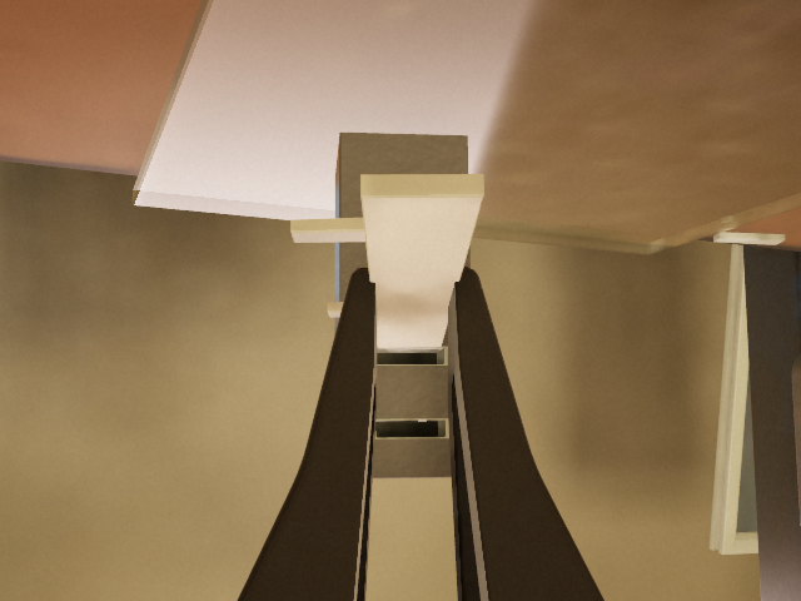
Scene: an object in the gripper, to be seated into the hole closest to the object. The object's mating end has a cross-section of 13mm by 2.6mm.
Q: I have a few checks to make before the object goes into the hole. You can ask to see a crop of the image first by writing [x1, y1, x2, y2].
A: [330, 260, 490, 420]
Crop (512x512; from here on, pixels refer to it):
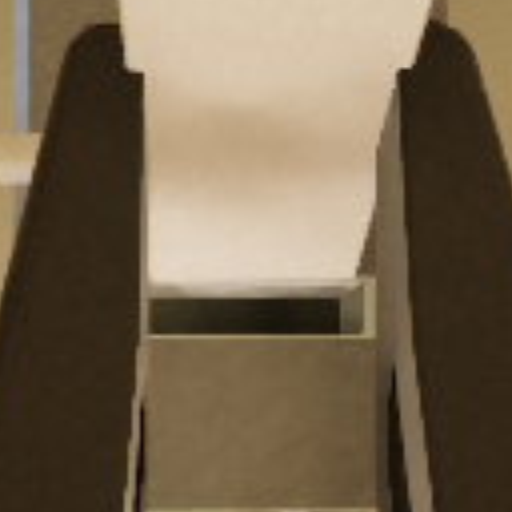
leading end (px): x=251, y=260
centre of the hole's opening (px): x=254, y=307
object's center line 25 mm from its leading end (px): x=254, y=169
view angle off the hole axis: 8°
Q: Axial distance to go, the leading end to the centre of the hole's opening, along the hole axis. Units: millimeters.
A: Hard to tell from nearly end-on: roughly 0 to 12 mm. A look from the side would help.
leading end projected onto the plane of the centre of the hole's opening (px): x=249, y=262
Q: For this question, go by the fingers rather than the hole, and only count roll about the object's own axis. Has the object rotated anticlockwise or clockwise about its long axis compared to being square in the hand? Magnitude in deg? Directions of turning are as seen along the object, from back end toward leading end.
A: 1° anticlockwise
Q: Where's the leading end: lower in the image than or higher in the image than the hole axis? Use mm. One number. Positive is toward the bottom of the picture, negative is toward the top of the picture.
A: -2.8
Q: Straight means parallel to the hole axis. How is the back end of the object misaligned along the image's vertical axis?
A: Tilted up
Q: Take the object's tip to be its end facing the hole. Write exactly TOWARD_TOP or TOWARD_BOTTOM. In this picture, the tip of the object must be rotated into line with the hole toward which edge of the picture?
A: TOWARD_TOP
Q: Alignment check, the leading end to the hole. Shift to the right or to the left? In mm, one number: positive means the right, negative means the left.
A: 0.3
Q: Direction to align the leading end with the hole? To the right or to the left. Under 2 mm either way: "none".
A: none
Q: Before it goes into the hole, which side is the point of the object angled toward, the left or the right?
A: It's angled toward the right.
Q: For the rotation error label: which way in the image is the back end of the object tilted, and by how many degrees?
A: Left, 6°
